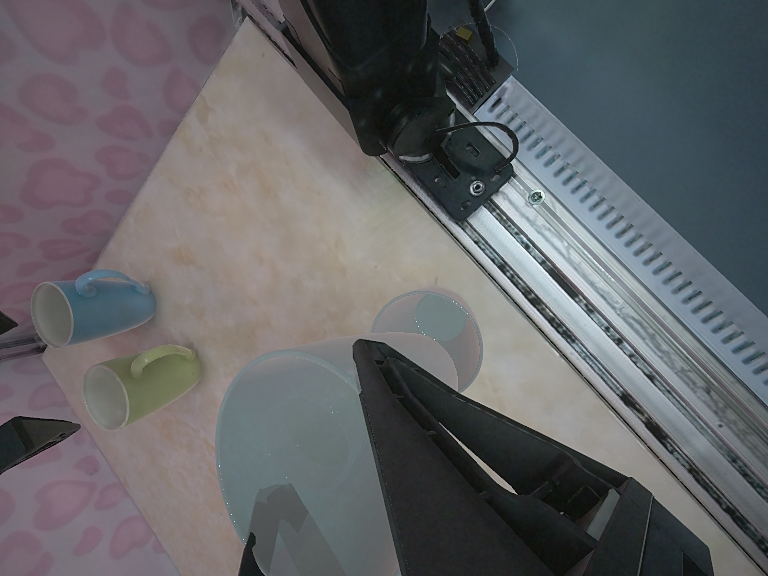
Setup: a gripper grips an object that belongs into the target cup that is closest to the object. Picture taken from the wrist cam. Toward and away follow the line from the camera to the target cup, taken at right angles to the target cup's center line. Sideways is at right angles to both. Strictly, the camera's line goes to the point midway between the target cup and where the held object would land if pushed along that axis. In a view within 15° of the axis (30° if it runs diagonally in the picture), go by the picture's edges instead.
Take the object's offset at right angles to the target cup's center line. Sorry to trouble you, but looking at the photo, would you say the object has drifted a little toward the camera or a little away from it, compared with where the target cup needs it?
away
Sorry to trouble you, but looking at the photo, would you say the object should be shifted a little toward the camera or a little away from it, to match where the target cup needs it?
toward
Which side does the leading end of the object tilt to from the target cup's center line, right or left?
right
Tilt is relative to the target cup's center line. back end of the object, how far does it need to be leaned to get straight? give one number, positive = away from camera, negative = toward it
+2°
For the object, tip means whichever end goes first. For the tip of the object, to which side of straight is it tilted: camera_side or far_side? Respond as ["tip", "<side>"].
["tip", "far_side"]
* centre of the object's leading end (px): (414, 375)
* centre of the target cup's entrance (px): (422, 347)
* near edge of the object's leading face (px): (433, 339)
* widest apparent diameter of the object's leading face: 90 px
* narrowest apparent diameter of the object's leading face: 77 px
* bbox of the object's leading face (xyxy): [376, 332, 458, 418]
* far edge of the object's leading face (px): (397, 410)
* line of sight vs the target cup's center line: 20 degrees
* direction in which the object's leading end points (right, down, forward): [0.43, 0.00, 0.90]
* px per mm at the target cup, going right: 1.5
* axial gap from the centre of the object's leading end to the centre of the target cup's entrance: 10.9 mm
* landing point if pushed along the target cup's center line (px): (417, 369)
